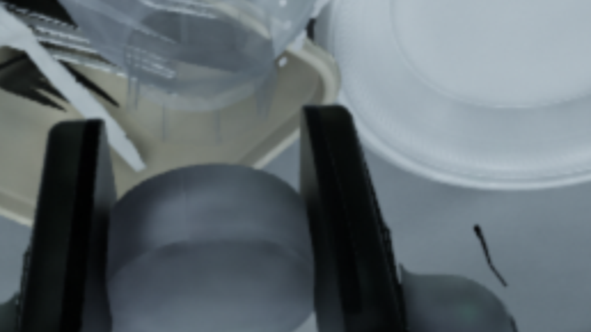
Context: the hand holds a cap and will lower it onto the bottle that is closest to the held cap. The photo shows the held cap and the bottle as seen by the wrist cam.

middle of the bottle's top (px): (201, 96)
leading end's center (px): (207, 228)
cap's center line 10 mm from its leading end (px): (211, 291)
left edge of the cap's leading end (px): (102, 237)
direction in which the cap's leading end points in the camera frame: [-0.11, -0.63, 0.77]
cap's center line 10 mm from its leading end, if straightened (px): (211, 290)
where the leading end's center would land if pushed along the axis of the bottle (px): (200, 120)
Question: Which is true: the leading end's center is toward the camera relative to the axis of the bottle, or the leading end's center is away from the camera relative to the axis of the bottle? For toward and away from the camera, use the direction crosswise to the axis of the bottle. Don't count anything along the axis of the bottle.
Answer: away
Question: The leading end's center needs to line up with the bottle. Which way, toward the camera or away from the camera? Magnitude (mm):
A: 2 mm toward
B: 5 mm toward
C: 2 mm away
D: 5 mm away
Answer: B
